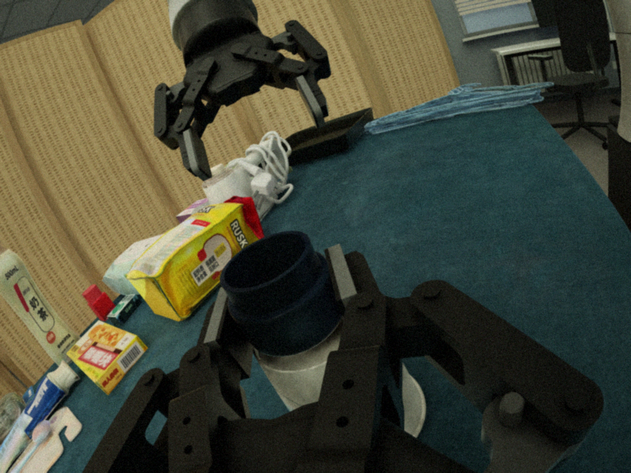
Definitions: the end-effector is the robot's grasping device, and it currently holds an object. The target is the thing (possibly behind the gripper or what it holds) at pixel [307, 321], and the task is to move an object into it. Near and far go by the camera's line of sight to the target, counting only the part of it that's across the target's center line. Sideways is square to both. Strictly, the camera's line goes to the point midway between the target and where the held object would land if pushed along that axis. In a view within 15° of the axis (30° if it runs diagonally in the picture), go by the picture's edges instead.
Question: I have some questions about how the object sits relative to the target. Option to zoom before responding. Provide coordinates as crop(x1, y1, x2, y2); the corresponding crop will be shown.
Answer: crop(170, 190, 420, 440)
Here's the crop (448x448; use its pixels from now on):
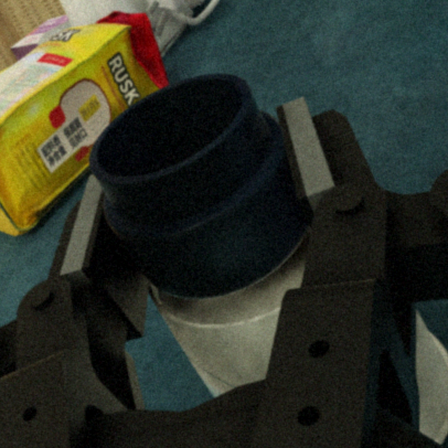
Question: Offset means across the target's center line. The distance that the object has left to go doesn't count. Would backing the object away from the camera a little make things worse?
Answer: No
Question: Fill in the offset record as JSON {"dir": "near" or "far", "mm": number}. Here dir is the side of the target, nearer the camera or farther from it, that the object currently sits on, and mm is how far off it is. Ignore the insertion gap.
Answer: {"dir": "near", "mm": 3}
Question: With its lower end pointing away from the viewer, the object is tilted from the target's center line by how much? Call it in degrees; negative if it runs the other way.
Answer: 1.1
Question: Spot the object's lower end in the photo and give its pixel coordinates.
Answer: [227, 231]
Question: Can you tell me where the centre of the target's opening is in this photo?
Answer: [245, 236]
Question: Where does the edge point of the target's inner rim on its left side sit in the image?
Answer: [151, 290]
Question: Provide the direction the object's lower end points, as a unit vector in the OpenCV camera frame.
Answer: [0.36, 0.82, 0.44]
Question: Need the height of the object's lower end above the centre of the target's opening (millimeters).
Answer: 6 mm
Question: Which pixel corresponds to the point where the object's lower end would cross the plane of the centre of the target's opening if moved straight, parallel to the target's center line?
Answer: [237, 249]
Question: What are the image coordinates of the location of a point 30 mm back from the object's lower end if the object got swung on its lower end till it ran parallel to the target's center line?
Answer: [166, 127]
